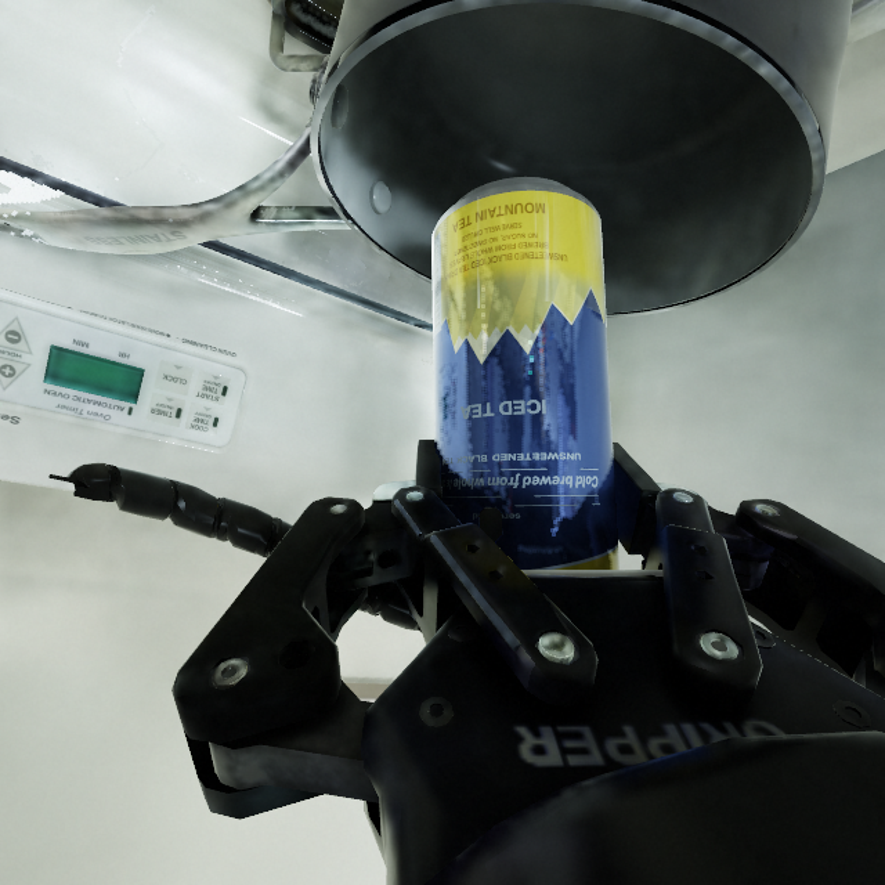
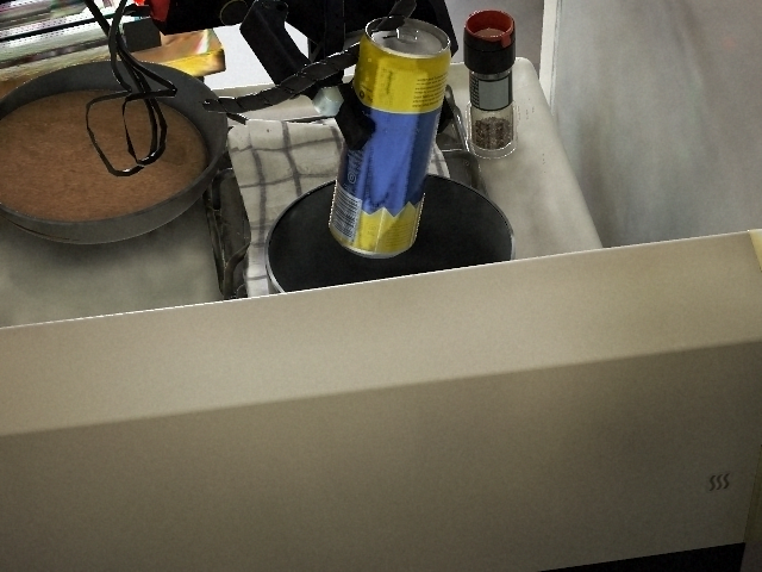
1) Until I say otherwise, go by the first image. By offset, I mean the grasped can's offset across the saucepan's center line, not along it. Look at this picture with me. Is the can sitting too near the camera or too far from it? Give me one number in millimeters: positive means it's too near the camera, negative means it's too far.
+8.0 mm
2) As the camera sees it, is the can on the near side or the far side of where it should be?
the near side
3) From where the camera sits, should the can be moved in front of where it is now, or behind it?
behind
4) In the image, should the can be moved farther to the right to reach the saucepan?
Yes
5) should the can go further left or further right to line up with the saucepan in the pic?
further right
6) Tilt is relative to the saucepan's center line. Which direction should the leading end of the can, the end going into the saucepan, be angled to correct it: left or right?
right
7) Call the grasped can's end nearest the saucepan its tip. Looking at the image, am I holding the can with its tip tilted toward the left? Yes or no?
Yes
